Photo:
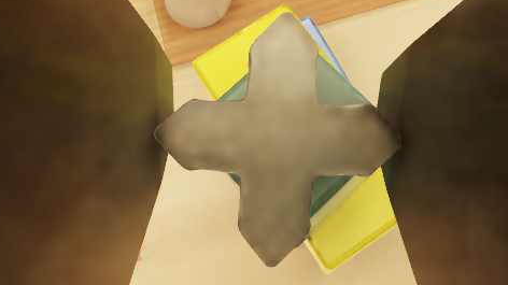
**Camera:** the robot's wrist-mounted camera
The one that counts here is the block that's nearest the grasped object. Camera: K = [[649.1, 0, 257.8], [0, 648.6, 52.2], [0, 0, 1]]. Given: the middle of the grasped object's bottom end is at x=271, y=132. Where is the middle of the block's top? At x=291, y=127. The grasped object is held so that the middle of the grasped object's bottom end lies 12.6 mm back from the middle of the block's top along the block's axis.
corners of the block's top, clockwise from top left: x=184, y=126, x=294, y=27, x=401, y=128, x=287, y=239
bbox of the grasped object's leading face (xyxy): [169, 32, 372, 236]
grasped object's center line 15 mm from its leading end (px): x=275, y=135
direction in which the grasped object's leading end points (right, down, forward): [-0.02, 0.10, 0.99]
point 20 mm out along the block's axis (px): x=287, y=97
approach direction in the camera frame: [0.08, 0.35, 0.93]
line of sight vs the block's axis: 14°
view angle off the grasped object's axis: 3°
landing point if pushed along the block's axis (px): x=275, y=148
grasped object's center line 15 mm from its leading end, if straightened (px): x=265, y=108

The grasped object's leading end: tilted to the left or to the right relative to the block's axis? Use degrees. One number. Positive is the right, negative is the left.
-5

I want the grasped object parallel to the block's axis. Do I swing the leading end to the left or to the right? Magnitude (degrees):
right, 5°

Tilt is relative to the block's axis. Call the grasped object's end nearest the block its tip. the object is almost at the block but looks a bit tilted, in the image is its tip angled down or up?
its tip is angled up.

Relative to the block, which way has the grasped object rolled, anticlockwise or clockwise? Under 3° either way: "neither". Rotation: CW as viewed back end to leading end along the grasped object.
neither

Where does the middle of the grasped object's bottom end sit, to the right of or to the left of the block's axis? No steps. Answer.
left

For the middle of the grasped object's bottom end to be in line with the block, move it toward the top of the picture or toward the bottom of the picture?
up
